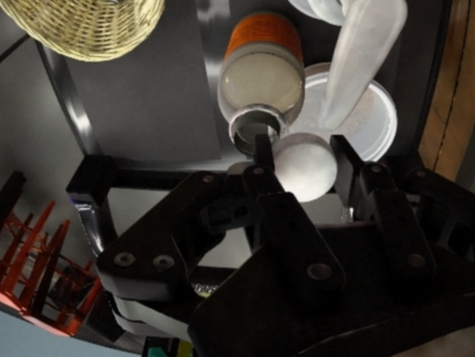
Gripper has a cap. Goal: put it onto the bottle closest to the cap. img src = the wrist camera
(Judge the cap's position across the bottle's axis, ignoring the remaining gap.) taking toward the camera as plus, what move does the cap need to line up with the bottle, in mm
-5.9 mm
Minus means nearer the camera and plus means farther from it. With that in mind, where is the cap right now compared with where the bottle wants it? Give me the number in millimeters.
-5.9 mm
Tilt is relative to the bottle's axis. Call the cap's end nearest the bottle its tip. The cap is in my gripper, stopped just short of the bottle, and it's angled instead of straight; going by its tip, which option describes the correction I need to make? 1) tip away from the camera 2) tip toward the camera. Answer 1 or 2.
2
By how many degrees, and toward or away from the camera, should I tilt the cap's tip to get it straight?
13 degrees, toward the camera.
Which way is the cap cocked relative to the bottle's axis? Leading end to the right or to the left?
left
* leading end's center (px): (300, 164)
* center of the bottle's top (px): (258, 133)
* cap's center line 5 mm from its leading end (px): (301, 169)
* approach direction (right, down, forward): [0.08, -0.59, 0.80]
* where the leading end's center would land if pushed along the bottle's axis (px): (298, 125)
